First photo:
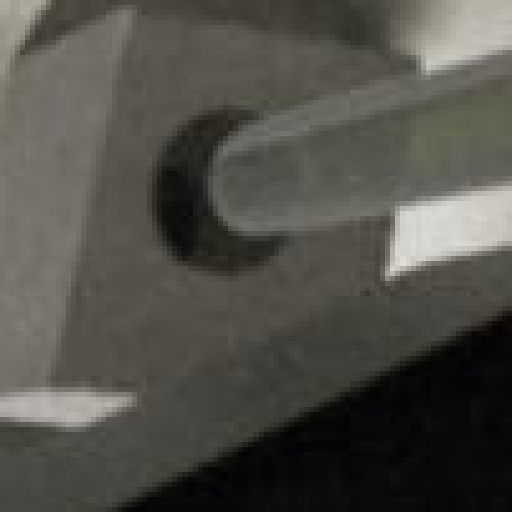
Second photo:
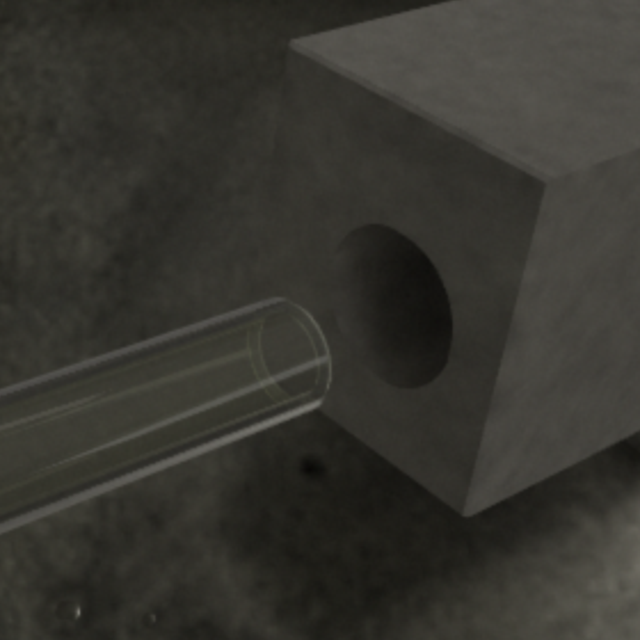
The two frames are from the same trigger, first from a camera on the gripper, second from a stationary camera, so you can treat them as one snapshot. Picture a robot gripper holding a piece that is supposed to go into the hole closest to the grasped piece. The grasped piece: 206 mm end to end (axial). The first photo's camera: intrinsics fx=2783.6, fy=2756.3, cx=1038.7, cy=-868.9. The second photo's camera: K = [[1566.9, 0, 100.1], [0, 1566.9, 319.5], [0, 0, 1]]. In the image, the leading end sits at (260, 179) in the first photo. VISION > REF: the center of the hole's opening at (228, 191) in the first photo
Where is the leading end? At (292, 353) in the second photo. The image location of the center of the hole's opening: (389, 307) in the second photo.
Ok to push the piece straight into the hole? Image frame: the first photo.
Yes. It's lined up and straight, so guide it straight in.
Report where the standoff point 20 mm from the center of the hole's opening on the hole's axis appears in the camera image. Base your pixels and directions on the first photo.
(301, 168)
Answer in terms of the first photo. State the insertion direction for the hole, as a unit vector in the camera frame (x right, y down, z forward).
[-0.56, 0.39, 0.73]
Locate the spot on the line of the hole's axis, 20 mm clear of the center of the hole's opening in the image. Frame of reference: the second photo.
(224, 370)
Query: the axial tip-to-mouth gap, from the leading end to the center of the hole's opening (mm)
13.7 mm
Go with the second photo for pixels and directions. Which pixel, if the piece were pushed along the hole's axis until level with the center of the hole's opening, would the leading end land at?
(403, 310)
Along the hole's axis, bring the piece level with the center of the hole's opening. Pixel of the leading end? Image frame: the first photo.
(211, 194)
